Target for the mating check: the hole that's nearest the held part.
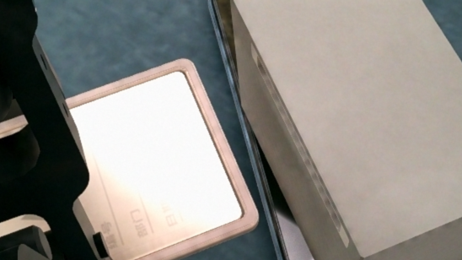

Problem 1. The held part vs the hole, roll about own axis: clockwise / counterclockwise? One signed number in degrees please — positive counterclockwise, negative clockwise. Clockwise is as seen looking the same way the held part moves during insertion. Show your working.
Across its leading end, its midline runs from [191, 61] to [261, 221]
Matched to the hole, that would run from [191, 60] to [261, 221]
So it's rolled about 1° counterclockwise
Answer: 1

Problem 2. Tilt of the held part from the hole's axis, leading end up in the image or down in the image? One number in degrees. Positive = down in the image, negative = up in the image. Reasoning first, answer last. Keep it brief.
Leading end at [224, 136]
30 mm back along its center line: [119, 175]
If it were straight, that would be at [119, 175]
The difference has a component of 0.0 px down in the image
At about 3.77 px/mm, that's 0.0 / 3.77 = 0.0 mm
Its rear end leans asin(0.0 / 30) = 0° that way
Answer: 0

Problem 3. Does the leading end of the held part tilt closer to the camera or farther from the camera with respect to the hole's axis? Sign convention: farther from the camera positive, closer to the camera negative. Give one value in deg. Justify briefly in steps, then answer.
If it were straight, the held part would be seen about 84° from end-on
It's seen about 85° from end-on
Its rear end leans 85 - 84 = 1° farther from the camera, so its leading end points closer to the camera
Answer: -1

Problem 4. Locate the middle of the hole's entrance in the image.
[296, 139]

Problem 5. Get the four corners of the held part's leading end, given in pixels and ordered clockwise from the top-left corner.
[190, 56], [261, 218], [261, 224], [192, 65]

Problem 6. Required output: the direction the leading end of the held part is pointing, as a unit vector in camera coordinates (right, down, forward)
[0.92, -0.36, 0.13]

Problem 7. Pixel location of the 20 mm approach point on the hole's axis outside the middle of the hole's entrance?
[229, 165]

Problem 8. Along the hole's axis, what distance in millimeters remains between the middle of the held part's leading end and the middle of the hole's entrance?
18.5 mm

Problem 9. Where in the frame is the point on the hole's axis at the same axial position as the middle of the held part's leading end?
[234, 163]

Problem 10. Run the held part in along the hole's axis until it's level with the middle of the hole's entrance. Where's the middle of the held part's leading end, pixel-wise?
[286, 113]
